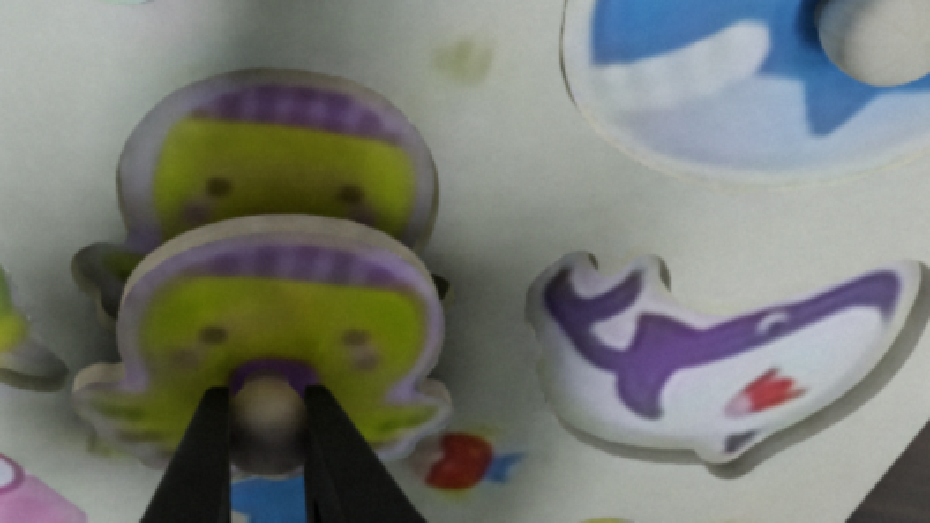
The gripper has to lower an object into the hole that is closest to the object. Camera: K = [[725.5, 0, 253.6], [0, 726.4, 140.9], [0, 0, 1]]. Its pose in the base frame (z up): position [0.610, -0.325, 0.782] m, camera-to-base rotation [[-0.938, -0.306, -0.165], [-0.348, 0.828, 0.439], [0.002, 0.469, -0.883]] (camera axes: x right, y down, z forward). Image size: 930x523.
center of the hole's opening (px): (269, 254)
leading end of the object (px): (270, 364)
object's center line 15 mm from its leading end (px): (275, 455)
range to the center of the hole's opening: 11.5 cm
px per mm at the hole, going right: 6.4
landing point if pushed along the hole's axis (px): (269, 322)
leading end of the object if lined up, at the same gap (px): (271, 293)
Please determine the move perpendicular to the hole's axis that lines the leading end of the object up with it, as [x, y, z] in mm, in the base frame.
[4.9, -13.1, 0.0]
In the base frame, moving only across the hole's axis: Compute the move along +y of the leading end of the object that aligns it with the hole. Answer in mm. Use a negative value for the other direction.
-13.1
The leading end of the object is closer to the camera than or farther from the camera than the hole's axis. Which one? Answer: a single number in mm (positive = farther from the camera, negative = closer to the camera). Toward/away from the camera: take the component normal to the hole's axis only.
14.0
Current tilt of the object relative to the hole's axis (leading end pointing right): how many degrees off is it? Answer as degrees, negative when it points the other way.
-1
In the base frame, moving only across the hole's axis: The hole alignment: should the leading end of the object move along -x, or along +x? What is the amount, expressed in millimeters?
+x, 4.9 mm
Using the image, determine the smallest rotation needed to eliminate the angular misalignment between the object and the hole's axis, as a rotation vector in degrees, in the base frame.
[6, 4, 0]
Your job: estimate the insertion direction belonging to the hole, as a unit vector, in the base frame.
[0.00, 0.00, -1.00]
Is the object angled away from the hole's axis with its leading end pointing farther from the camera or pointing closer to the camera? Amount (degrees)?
closer, 7 degrees
